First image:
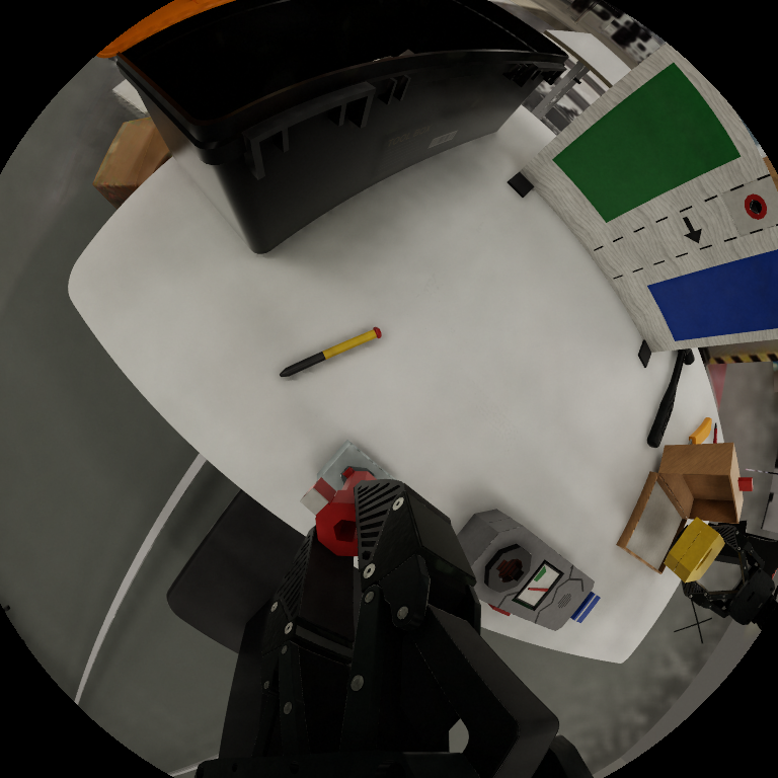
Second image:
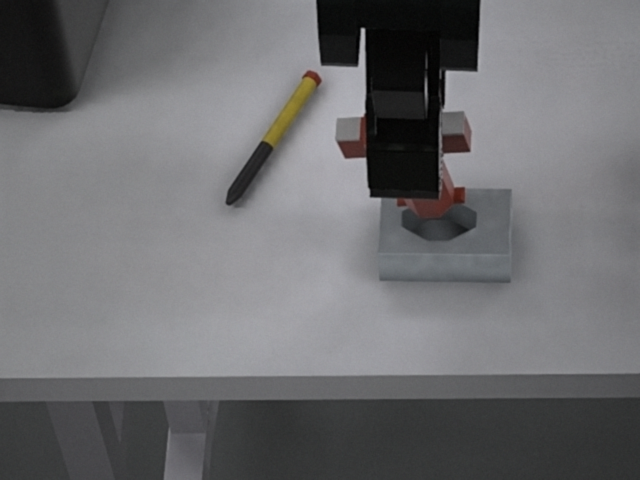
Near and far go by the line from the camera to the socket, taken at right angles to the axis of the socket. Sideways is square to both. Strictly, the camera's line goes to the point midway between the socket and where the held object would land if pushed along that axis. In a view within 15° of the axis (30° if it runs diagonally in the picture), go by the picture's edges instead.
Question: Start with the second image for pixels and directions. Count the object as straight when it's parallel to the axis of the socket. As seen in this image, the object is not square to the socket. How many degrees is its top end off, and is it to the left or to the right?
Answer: 10 degrees, to the left

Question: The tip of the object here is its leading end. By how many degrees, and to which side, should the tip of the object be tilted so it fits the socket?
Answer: 10° to the left

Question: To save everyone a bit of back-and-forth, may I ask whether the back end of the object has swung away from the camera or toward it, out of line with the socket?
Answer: Toward

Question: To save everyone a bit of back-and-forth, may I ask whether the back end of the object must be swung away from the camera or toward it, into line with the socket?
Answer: Away

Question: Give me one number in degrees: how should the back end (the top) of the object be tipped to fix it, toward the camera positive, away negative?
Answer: -11°

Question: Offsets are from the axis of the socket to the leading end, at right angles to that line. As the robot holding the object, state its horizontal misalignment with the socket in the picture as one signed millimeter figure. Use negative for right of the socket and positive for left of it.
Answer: +2.4 mm

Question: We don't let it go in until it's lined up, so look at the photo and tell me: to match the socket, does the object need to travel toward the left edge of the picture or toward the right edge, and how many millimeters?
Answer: Toward the right edge, 2.4 mm

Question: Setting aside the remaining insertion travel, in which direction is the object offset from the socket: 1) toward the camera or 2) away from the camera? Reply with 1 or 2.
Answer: 2

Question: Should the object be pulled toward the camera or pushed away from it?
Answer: pulled
